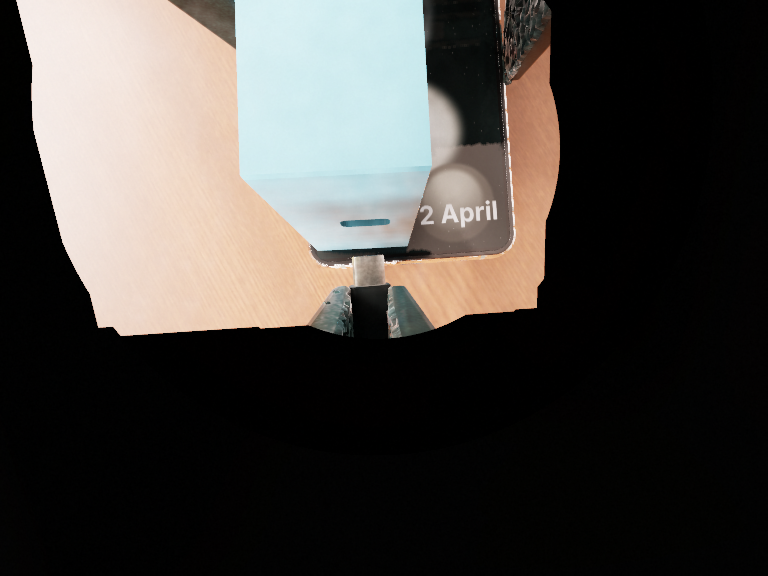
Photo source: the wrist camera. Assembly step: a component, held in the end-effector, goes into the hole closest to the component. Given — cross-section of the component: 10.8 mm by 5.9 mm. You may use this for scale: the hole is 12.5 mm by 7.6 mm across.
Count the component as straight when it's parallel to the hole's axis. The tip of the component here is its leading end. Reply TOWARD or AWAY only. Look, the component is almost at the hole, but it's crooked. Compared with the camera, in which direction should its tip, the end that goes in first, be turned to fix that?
AWAY

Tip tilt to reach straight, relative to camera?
12.1° away from the camera.

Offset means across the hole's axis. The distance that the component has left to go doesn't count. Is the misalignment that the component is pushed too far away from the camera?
Yes

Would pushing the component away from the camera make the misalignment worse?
Yes
